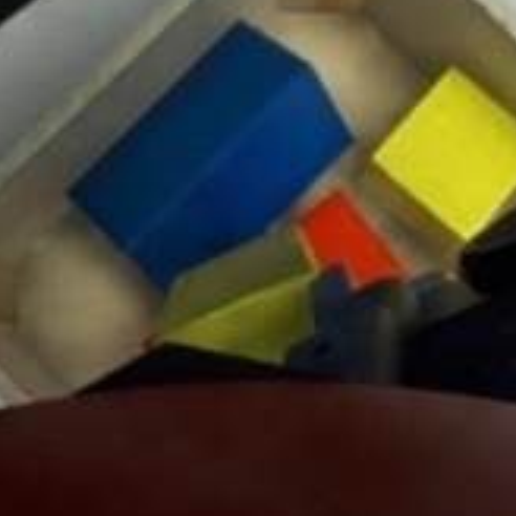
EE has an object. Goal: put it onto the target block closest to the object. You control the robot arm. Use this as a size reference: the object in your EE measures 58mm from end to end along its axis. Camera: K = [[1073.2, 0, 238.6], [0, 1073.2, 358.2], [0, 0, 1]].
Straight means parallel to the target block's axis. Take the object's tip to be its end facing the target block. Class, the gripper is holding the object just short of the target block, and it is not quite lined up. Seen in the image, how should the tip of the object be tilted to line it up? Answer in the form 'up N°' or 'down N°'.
down 16°
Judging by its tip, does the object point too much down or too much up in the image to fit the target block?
up
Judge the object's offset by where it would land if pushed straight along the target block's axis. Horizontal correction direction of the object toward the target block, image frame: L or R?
R
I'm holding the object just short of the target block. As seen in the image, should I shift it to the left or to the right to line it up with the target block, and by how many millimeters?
To the right, 3.4 mm
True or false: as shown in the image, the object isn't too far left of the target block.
False
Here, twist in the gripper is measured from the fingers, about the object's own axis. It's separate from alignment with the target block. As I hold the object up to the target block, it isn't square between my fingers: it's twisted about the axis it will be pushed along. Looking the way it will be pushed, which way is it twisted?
Clockwise
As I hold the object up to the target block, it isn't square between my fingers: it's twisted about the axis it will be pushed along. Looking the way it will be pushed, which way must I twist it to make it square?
Counterclockwise
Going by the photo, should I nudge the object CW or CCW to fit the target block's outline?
Nudge it 13° CCW.
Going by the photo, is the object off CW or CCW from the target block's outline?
It's off 13° CW.
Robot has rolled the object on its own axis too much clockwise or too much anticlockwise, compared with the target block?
clockwise
